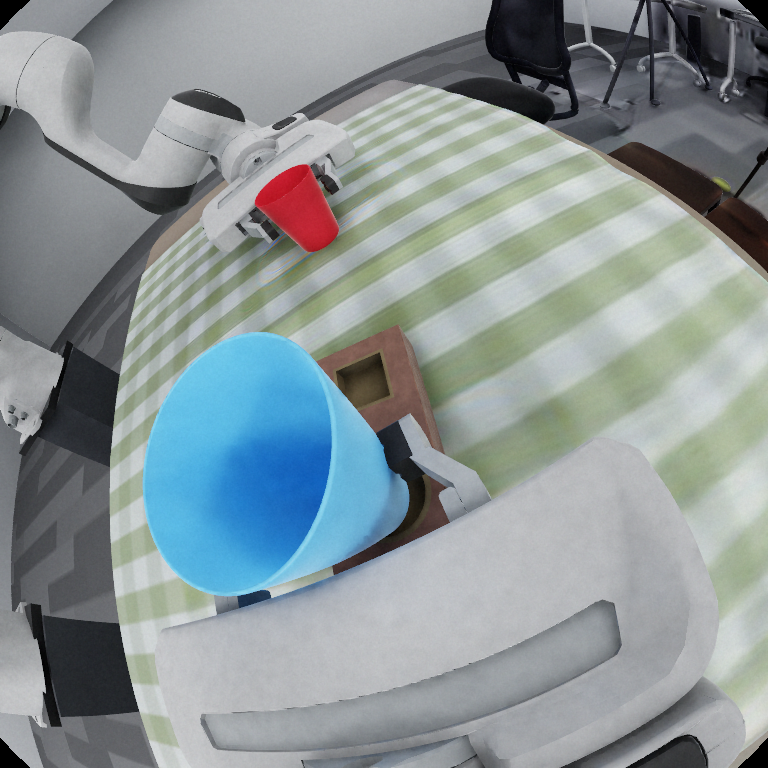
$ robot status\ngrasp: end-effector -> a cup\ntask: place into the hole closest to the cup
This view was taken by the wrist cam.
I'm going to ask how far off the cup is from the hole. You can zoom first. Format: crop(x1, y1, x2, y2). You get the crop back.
crop(110, 320, 420, 630)
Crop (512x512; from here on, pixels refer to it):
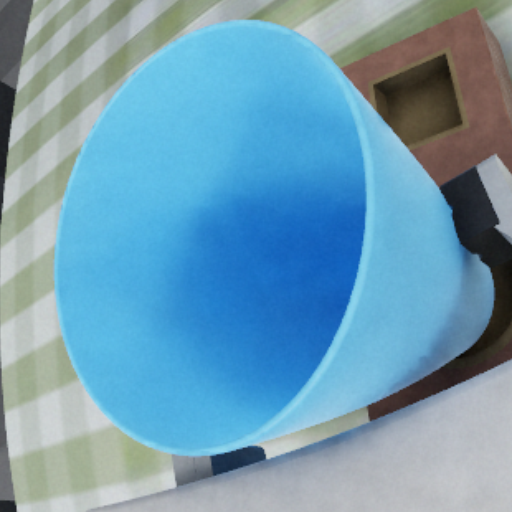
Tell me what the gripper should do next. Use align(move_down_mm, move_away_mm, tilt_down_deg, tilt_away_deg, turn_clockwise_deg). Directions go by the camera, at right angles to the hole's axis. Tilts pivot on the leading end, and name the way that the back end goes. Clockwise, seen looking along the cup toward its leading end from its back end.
align(-4.8, -2.7, -3, 4, 0)
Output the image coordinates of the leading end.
[431, 296]
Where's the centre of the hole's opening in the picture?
[452, 288]
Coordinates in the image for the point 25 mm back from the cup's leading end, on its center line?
[397, 288]
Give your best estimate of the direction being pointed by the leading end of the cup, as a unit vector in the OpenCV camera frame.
[0.35, 0.38, 0.86]
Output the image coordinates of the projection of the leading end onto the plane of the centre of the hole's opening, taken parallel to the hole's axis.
[440, 299]
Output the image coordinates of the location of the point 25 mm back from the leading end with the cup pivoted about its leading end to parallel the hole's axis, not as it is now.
[394, 282]
